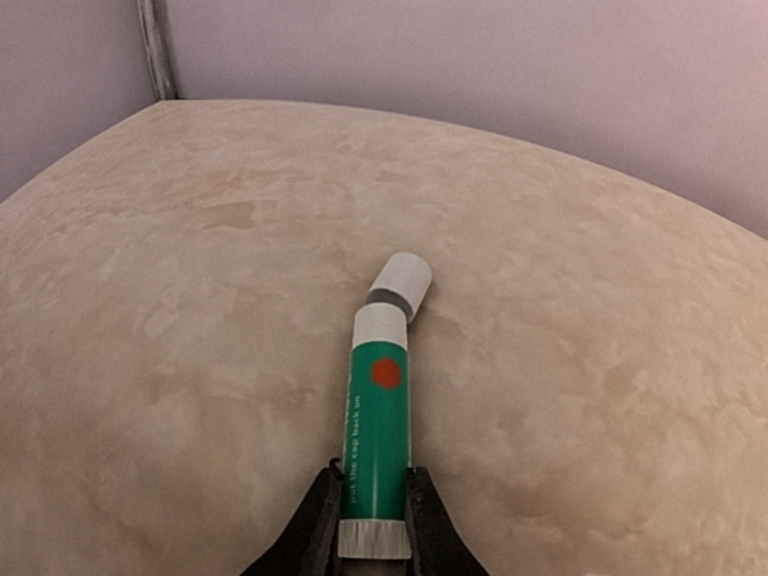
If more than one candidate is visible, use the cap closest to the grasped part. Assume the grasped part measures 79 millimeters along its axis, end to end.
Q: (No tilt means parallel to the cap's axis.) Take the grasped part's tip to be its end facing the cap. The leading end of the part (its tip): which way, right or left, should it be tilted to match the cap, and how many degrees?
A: Right, 22.0°
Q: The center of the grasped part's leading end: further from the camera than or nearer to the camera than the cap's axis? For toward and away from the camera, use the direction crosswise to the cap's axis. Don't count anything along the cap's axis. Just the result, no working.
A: nearer
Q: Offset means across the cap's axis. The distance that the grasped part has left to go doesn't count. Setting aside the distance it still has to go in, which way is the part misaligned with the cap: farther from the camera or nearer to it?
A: Nearer
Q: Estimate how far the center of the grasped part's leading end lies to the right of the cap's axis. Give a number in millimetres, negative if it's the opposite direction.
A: -0.8
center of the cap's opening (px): x=389, y=307
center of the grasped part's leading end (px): x=380, y=318
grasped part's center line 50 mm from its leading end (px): x=376, y=457
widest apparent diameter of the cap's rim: 50 px
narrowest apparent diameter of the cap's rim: 30 px
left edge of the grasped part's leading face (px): x=356, y=312
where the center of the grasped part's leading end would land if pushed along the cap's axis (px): x=388, y=303
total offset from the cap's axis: 1.9 mm
